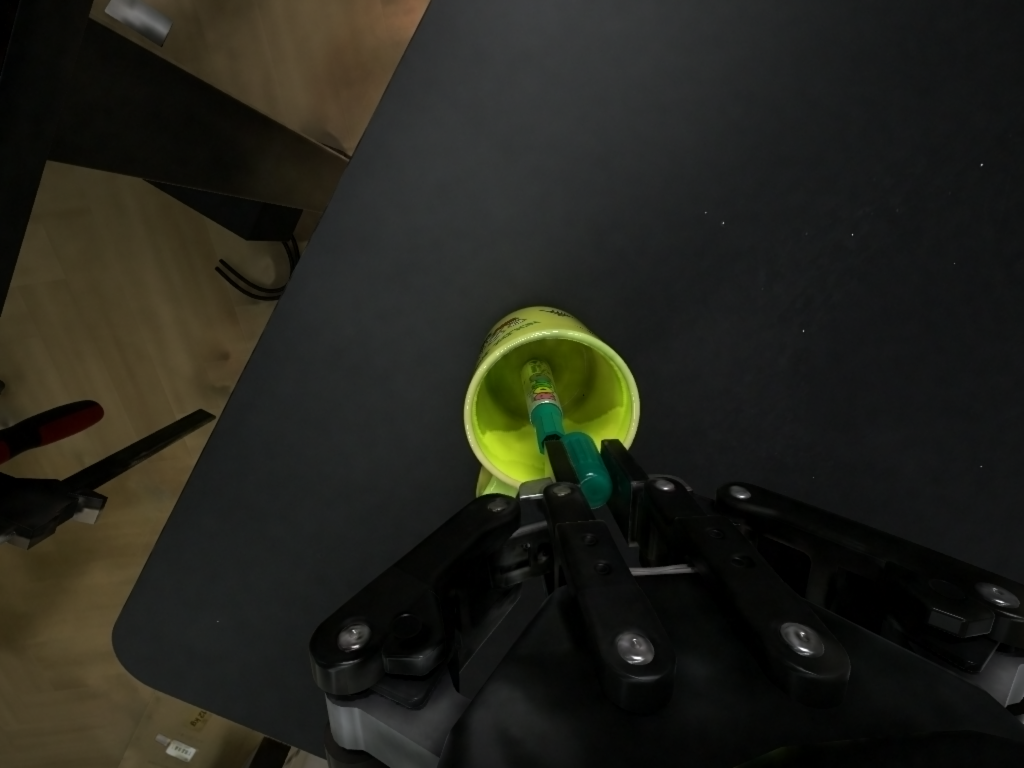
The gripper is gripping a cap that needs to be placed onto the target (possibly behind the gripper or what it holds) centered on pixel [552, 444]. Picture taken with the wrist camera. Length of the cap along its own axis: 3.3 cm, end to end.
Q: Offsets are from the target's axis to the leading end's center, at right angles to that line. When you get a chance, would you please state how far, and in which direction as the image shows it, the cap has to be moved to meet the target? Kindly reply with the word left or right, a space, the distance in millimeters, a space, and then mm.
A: left 8.0 mm
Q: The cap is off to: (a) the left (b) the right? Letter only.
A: b
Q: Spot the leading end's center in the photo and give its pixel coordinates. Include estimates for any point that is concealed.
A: (575, 451)
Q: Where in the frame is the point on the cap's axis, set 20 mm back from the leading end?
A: (584, 474)
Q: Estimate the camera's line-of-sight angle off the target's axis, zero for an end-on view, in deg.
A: 26
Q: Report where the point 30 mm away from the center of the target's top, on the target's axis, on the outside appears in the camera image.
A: (561, 480)
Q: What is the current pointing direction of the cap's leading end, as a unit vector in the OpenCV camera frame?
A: [-0.04, -0.27, 0.96]
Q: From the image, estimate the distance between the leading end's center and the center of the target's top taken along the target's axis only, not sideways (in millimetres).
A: 7.2
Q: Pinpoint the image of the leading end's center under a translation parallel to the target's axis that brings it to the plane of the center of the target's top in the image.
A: (572, 443)
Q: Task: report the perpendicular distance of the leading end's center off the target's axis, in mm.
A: 8.3
